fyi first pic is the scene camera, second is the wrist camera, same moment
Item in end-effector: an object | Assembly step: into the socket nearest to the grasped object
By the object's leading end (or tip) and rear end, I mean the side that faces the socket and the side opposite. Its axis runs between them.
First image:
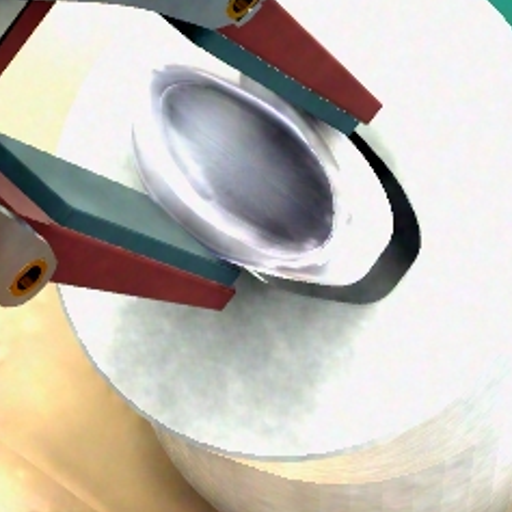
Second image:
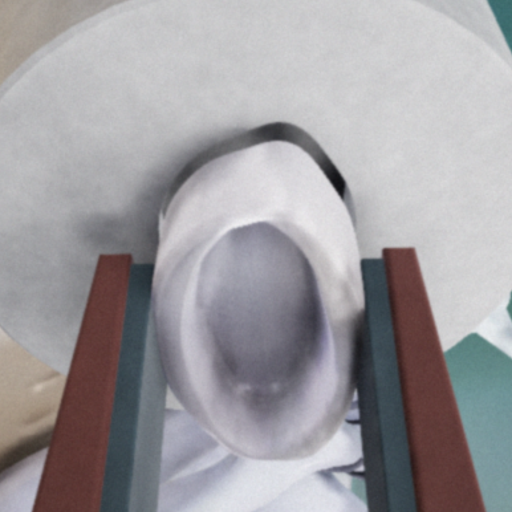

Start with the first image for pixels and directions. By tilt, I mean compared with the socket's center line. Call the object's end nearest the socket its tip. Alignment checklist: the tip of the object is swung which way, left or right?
right
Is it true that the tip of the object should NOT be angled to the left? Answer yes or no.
no
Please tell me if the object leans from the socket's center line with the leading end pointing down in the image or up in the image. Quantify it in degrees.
Up, 2 deg
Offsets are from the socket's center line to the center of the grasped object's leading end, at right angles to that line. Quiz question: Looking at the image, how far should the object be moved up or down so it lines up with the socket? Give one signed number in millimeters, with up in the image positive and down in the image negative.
-1.1 mm
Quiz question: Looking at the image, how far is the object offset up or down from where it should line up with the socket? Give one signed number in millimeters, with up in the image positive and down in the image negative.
+1.1 mm
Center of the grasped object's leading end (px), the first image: [271, 178]
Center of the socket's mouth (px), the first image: [292, 192]
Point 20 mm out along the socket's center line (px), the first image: [252, 161]
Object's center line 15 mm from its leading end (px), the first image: [233, 158]
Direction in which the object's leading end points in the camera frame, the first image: [0.39, 0.16, 0.90]
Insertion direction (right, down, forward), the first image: [0.32, 0.20, 0.93]
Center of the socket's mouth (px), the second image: [259, 253]
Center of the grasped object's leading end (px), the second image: [259, 272]
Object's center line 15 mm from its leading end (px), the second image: [259, 352]
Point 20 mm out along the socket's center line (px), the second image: [271, 358]
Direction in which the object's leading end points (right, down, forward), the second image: [-0.01, -0.75, 0.66]
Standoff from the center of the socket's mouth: 0.0057 m
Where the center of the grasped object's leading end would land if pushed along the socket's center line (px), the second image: [256, 244]
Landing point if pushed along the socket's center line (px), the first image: [282, 186]
